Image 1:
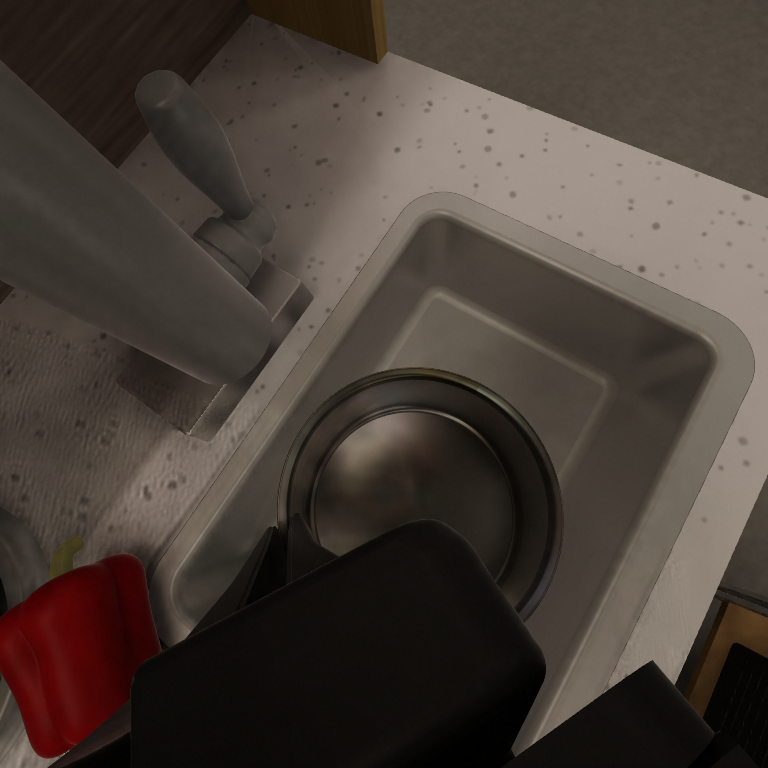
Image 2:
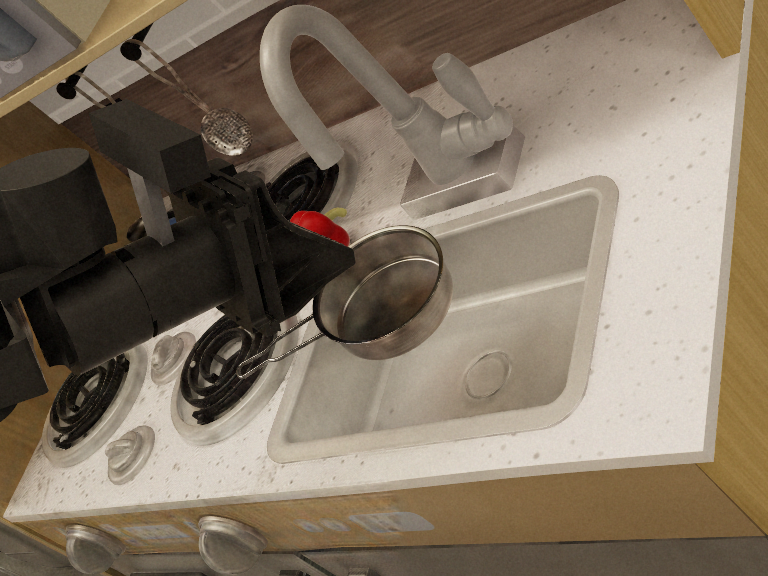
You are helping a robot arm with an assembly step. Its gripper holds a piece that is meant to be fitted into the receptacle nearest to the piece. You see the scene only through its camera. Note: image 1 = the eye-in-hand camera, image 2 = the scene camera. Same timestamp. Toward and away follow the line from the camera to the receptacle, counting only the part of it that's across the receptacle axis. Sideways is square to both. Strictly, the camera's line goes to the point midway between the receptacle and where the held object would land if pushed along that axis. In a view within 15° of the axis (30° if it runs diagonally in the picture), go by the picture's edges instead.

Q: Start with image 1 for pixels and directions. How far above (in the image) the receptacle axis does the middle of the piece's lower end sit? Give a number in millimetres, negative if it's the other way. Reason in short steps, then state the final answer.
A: Leading end at (413, 504), receptacle at (444, 471)
Gap along the axis ≈ 16.6 mm
Pushed straight in, it lands at (414, 502)
Its miss has a component of 30.7 px toward the bottom of the picture
Scale that way ≈ 2.28 px/mm
Offset = 30.7 / 2.28 = 13.5 mm
So: -13.5
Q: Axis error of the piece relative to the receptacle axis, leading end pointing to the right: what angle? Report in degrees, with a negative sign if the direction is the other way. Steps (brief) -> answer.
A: Leading end at (413, 504)
20 mm back along its center line: (417, 497)
If it were straight, that would be at (411, 508)
The difference has a component of 5.7 px to the right
At about 2.78 px/mm, that's 5.7 / 2.78 = 2.1 mm
Its tail end leans asin(2.1 / 20) = 6° that way, so its leading end points to the left
So: -6
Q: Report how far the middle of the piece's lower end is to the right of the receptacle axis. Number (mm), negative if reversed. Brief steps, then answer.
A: Leading end at (413, 504), receptacle at (444, 471)
Gap along the axis ≈ 16.6 mm
Pushed straight in, it lands at (414, 502)
Its miss has a component of 31.0 px to the left
Scale that way ≈ 2.22 px/mm
Offset = 31.0 / 2.22 = 14.0 mm
So: -14.0
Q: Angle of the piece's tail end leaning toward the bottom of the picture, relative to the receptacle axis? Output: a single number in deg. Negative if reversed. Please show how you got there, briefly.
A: Leading end at (413, 504)
20 mm back along its center line: (417, 497)
If it were straight, that would be at (411, 508)
The difference has a component of 10.2 px toward the top of the picture
At about 2.89 px/mm, that's 10.2 / 2.89 = 3.5 mm
Its tail end leans asin(3.5 / 20) = 10° that way, so its leading end points toward the bottom of the picture
So: -10
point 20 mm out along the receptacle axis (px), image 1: (447, 470)
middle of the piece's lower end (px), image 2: (396, 308)
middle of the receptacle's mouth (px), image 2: (431, 321)
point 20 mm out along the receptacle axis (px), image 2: (412, 305)
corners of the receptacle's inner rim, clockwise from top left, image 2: (338, 265), (601, 184), (564, 402), (276, 445)
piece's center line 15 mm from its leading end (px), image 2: (386, 295)
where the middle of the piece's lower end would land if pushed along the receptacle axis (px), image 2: (411, 321)
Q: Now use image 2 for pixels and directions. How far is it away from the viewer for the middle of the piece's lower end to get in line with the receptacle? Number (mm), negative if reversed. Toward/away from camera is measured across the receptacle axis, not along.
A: -17.4
